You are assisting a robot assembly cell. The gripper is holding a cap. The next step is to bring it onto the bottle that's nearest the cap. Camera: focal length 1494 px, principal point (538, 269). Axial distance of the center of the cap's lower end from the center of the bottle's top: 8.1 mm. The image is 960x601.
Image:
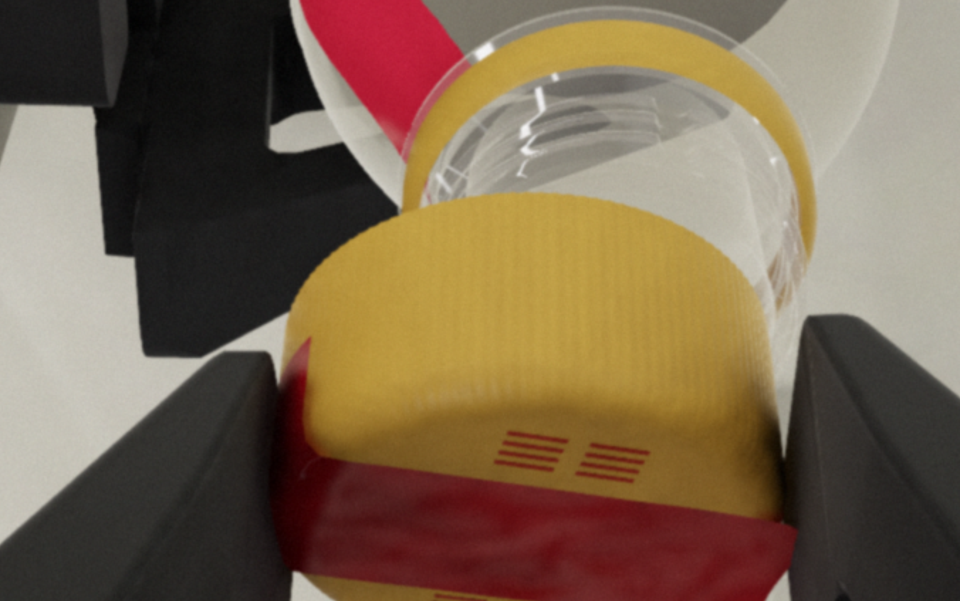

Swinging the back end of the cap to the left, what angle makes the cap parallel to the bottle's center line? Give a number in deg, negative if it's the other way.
+1

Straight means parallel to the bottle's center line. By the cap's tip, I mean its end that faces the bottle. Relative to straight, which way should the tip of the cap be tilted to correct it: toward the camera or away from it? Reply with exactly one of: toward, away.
away

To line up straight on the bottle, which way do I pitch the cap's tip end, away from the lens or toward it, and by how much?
Away from the lens, 14°

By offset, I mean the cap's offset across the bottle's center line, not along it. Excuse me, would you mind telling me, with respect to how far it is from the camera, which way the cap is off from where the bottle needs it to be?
Too near the camera

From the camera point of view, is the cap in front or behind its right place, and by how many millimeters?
In front, 4.3 mm

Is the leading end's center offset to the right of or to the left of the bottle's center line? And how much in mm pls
left, 5.7 mm

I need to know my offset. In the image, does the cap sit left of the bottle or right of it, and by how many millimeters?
Left of it, 5.7 mm

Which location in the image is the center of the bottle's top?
(614, 332)

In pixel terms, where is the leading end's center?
(526, 358)

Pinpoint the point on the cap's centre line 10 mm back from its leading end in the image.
(528, 496)

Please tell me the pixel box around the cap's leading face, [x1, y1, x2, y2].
[286, 191, 766, 488]

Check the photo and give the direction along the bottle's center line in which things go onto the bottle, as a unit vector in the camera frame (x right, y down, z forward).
[0.02, -0.58, 0.81]

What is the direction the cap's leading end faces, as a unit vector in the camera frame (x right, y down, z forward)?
[-0.01, -0.76, 0.65]

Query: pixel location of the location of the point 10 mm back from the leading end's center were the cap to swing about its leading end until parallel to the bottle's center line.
(523, 469)

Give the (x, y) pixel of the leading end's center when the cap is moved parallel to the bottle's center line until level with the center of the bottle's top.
(529, 281)

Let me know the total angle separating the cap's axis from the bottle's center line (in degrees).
14°
